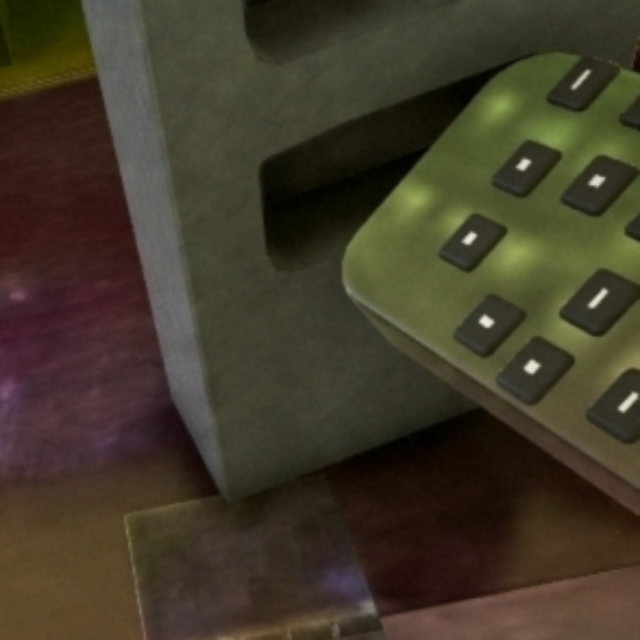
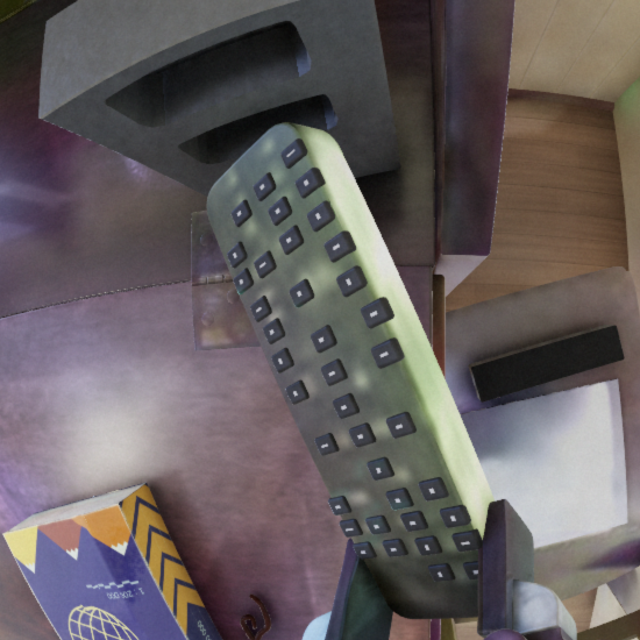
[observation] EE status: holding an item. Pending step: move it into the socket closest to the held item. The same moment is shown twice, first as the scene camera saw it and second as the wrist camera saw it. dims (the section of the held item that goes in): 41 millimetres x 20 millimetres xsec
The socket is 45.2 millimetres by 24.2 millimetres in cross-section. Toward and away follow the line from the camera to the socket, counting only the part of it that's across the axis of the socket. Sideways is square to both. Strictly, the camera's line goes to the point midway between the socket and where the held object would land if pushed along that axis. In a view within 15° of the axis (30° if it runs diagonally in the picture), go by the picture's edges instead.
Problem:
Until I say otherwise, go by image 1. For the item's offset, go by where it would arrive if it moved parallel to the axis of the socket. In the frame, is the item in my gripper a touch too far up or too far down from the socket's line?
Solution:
up
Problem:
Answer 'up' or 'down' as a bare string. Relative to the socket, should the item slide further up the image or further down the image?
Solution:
down
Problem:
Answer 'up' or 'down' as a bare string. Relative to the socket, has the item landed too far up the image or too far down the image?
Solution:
up
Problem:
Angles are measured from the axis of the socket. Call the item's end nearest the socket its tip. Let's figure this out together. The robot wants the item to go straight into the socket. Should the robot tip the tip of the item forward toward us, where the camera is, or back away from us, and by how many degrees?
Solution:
Back away from us, 5 degrees.
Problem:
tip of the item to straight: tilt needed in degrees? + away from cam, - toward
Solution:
+5°
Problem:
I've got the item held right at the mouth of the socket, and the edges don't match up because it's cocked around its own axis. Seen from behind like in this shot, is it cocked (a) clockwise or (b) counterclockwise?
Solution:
b
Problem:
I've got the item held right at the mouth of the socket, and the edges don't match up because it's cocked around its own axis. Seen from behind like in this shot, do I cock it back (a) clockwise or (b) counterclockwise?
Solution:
a
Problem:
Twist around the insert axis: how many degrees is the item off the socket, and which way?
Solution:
28°, counterclockwise
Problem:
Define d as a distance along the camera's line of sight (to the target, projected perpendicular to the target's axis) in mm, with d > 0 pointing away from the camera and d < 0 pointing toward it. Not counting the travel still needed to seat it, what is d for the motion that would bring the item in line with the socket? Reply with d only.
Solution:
2
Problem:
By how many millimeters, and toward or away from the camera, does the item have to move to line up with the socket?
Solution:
2 mm away from the camera.
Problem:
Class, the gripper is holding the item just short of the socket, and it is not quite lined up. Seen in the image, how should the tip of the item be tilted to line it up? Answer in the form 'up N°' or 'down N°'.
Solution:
up 12°
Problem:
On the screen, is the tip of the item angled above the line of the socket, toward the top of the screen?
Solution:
No
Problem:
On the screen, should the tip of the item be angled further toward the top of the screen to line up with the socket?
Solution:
Yes
